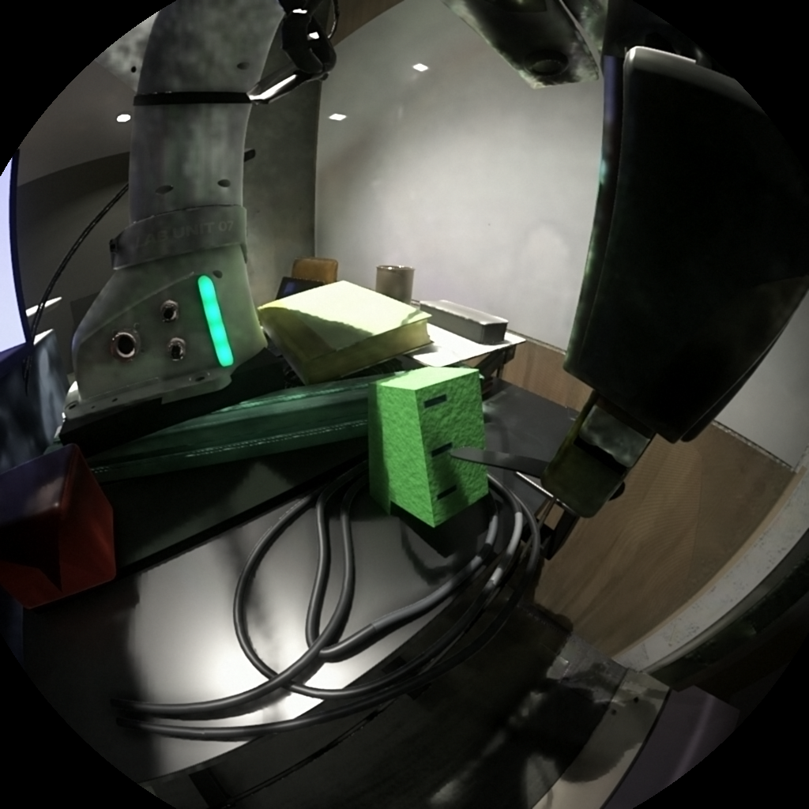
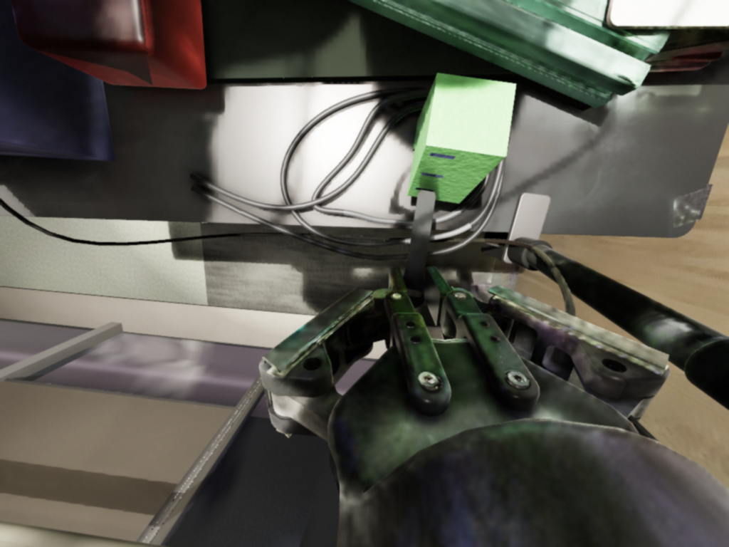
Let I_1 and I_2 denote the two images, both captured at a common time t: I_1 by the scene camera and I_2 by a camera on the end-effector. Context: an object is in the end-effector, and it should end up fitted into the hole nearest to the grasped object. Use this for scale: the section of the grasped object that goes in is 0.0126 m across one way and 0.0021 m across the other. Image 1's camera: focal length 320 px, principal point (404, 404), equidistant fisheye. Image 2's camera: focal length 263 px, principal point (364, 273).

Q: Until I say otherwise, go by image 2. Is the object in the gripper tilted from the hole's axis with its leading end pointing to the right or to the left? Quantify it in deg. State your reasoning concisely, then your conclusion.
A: Leading end at (427, 191)
50 mm back along its center line: (416, 260)
If it were straight, that would be at (416, 261)
The difference has a component of 0.5 px to the left
At about 1.49 px/mm, that's 0.5 / 1.49 = 0.3 mm
Its rear end leans asin(0.3 / 50) = 0° that way
Answer: 0°
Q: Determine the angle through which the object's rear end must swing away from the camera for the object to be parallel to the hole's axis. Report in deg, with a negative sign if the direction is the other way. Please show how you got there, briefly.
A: If it were straight, the object would be seen about 67° from end-on
It's seen about 64° from end-on
Its rear end leans 67 - 64 = 3° nearer to the camera, so its leading end points further from the camera
Answer: +3
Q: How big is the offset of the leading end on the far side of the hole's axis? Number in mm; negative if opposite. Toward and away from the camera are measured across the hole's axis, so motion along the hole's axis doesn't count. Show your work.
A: Image 2: leading end at (427, 191), hole at (432, 175)
Image 1: leading end at (456, 450), hole at (442, 449)
Let g be the gap along the axis, d the offset away from image 2's camera, and s the offset to the right in image 2
s ≈ -1.5 mm
In image 2 it looks 10.5 mm out along the axis: 0.9 g + 0.44 d = 10.5
In image 1 it looks -1.8 mm across the axis (down is positive): 0.73 d - 0.69 s = -1.8
Solving: g = 13.6 mm, d = -3.9 mm
Answer: -3.9
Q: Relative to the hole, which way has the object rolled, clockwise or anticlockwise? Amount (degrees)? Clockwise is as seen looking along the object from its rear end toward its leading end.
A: clockwise, 2°
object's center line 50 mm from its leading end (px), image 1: (544, 473)
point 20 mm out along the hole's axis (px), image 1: (469, 458)
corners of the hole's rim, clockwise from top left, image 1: (431, 451), (451, 442), (451, 447), (432, 457)
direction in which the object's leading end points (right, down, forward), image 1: [-0.56, -0.08, 0.83]
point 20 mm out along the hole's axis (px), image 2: (428, 202)
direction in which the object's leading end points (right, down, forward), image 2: [0.18, -0.98, 0.12]
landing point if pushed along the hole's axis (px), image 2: (430, 172)
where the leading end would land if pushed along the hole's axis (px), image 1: (438, 444)
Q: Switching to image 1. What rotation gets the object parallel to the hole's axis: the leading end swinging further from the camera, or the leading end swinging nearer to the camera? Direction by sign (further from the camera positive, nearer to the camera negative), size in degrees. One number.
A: -2
